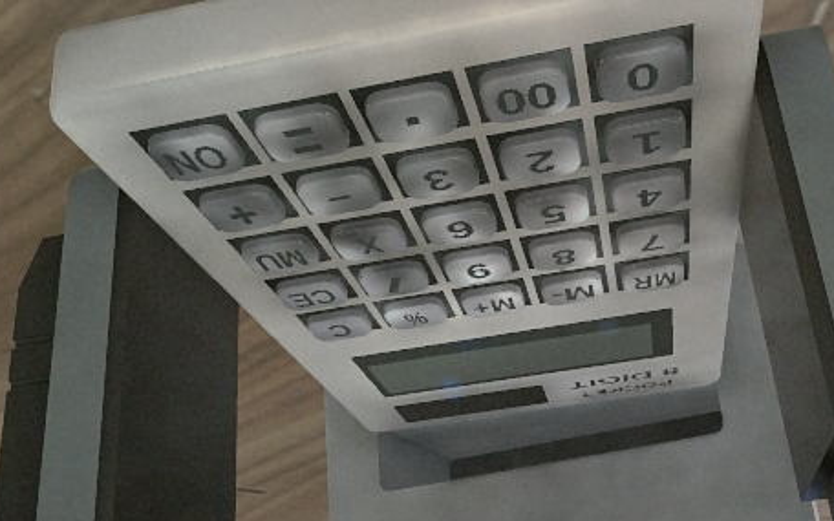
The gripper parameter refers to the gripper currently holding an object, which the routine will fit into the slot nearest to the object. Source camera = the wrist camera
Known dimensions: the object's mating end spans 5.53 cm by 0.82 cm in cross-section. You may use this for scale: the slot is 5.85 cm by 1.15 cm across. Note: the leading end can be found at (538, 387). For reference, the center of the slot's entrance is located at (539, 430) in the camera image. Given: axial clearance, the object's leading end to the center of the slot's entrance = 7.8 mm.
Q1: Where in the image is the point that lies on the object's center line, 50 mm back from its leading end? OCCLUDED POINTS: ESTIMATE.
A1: (475, 237)

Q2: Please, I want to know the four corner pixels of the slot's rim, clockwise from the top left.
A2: (376, 428), (712, 361), (725, 432), (380, 493)

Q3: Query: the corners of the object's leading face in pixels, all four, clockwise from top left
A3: (370, 389), (709, 338), (718, 386), (372, 435)

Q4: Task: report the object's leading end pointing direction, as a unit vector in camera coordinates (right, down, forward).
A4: [0.17, 0.35, 0.92]

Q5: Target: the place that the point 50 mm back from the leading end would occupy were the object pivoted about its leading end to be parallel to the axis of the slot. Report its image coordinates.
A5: (398, 276)

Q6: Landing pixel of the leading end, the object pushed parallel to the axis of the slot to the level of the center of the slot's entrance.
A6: (553, 399)

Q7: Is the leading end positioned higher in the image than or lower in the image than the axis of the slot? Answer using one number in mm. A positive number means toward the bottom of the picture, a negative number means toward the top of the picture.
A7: -5.0

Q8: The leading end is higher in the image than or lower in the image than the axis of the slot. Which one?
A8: Higher

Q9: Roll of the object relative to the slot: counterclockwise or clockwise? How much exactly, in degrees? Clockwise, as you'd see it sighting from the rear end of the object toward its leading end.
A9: 0°

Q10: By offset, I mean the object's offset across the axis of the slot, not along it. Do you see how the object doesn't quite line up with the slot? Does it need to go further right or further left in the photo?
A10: It needs to go further left.

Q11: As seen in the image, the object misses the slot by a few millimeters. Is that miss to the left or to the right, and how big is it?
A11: To the right, 2.5 mm

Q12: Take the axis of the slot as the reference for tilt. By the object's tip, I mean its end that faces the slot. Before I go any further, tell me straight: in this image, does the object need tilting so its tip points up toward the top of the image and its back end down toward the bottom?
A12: Yes

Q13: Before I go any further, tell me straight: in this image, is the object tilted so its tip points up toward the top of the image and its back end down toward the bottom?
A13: No

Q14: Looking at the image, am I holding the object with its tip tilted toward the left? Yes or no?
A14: Yes

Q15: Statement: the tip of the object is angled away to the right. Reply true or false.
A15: false
